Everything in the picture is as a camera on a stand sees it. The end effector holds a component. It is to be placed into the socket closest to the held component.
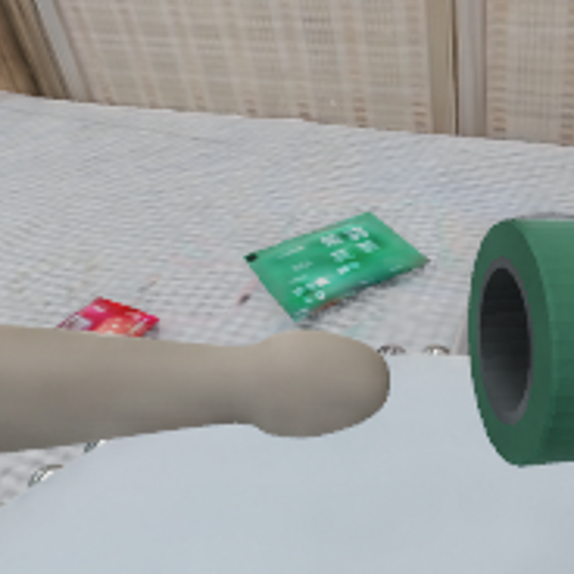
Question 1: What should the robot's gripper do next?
Tilt the component's rear end 2° toward the bottom of the picture, pivoting on its leading end. Move the component 4.5 mm toward the top of the picture and 8.0 mm toward the viewer. Then slide it straight in.

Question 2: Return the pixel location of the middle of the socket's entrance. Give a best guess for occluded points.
[502, 339]

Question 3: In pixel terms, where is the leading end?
[389, 381]

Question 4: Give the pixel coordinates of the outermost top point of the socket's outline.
[497, 268]

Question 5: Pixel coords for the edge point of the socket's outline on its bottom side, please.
[506, 414]

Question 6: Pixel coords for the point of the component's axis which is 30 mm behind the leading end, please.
[139, 385]

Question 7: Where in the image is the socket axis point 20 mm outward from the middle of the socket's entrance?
[341, 347]

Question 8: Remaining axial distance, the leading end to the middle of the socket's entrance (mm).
13.1 mm

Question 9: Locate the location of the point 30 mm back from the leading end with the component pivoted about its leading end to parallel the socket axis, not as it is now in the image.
[136, 397]

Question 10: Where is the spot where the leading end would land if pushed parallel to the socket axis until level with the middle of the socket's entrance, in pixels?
[484, 375]
